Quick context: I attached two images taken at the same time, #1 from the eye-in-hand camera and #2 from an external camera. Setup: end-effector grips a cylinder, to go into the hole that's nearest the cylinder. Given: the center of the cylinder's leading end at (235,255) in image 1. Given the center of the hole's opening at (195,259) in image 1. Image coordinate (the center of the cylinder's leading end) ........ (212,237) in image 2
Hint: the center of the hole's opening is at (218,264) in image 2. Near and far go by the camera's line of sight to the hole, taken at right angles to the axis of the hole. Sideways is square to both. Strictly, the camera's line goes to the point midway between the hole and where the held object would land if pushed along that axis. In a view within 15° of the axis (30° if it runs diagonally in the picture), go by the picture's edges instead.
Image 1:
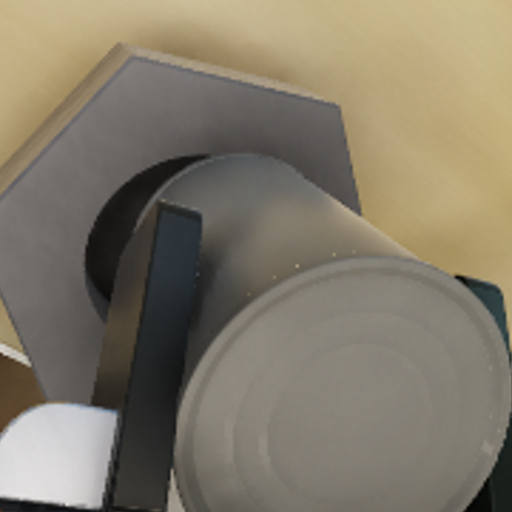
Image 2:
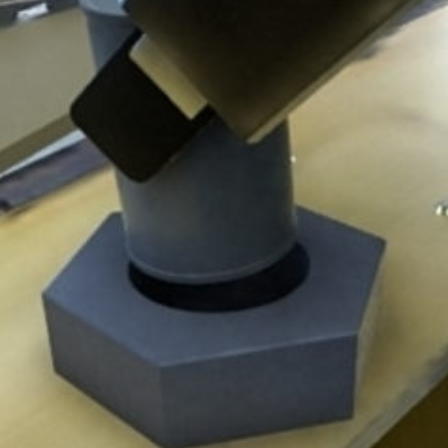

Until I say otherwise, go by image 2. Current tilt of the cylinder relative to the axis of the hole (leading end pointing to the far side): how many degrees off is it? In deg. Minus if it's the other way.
+2
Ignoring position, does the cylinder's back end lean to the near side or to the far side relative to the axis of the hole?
Near side
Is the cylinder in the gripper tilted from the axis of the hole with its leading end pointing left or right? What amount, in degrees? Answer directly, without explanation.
Right, 4°
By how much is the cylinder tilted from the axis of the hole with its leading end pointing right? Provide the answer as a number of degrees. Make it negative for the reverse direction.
+4
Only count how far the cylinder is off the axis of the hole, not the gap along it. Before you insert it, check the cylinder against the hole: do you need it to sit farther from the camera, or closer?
Closer
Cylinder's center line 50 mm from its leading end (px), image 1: (319,379)
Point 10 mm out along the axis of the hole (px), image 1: (207,280)
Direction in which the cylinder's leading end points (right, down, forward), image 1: [-0.25, -0.21, 0.94]
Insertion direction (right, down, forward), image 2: [0.06, 0.82, 0.57]
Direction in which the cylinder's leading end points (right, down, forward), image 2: [0.14, 0.79, 0.59]
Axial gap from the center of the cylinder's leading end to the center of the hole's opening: 3.6 mm
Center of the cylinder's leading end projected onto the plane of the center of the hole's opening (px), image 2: (212,249)
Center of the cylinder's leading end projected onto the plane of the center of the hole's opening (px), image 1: (230,248)
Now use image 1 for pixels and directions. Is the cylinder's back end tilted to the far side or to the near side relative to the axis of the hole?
Near side
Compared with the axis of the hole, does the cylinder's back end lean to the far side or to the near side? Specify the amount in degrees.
Near side, 5°
